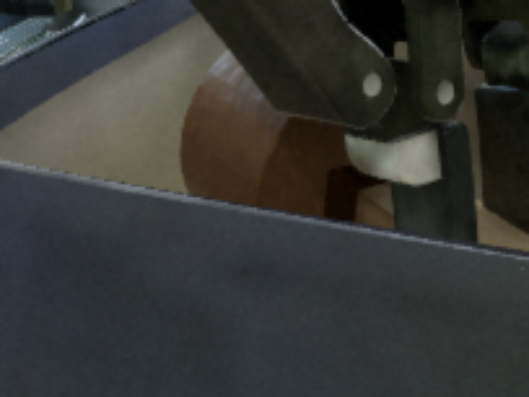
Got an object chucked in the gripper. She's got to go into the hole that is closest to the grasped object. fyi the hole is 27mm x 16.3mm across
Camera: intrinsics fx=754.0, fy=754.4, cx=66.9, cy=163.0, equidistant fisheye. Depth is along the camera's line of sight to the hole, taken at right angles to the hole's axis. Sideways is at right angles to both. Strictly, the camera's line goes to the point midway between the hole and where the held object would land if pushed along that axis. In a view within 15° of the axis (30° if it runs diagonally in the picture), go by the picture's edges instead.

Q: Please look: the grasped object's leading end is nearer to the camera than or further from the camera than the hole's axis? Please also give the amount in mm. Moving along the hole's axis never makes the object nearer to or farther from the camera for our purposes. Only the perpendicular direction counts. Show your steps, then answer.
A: Leading end at (391, 204), hole at (366, 189)
Gap along the axis ≈ 3.4 mm
Pushed straight in, it lands at (384, 199)
Its miss has a component of 20.0 px further from the camera
Scale that way ≈ 2.53 px/mm
Offset = 20.0 / 2.53 = 7.9 mm
Answer: 7.9 mm further
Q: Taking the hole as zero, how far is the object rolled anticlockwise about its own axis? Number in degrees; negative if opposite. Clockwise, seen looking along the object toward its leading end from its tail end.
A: 3
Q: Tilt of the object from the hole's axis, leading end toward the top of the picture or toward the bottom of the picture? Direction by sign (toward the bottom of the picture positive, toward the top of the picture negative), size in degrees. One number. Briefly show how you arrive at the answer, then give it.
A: Leading end at (391, 204)
10 mm back along its center line: (415, 220)
If it were straight, that would be at (414, 219)
The difference has a component of 0.1 px toward the bottom of the picture
At about 3.88 px/mm, that's 0.1 / 3.88 = 0.0 mm
Its tail end leans asin(0.0 / 10) = 0° that way
Answer: 0
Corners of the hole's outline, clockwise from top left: (328, 169), (408, 153), (400, 208), (322, 227)
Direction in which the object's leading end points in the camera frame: [-0.30, -0.37, 0.88]
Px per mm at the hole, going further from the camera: 2.6
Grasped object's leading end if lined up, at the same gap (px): (373, 194)
